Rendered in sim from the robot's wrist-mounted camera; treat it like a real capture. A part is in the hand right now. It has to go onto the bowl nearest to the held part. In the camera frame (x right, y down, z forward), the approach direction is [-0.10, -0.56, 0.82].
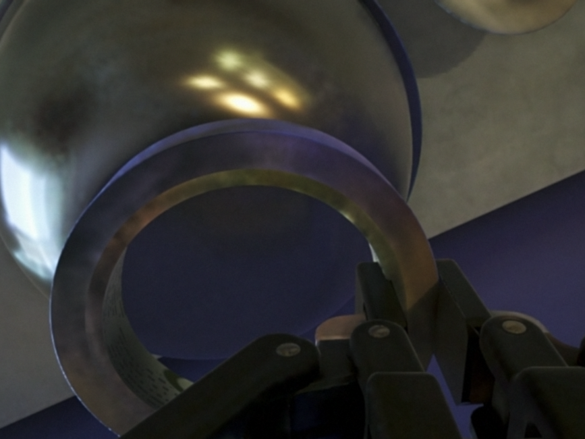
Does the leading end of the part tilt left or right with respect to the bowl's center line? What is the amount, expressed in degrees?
4.8° right
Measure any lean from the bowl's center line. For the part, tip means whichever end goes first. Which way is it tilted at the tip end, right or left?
right
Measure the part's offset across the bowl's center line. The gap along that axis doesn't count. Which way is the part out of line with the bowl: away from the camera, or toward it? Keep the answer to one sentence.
It is out of line toward the camera.
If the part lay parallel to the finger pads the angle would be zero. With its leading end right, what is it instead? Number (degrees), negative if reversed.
-0.6
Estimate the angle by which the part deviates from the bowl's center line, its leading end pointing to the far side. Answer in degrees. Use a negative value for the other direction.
12.7
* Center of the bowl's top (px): [200, 250]
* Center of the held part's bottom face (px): [249, 288]
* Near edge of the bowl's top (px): [198, 131]
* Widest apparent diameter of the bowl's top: 256 px
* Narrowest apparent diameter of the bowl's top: 211 px
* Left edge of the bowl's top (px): [69, 250]
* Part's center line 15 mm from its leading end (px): [247, 311]
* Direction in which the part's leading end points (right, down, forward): [-0.03, -0.36, 0.93]
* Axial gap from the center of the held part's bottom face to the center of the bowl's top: 44 mm
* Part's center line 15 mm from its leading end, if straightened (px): [251, 322]
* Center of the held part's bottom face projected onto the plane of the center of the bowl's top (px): [245, 211]
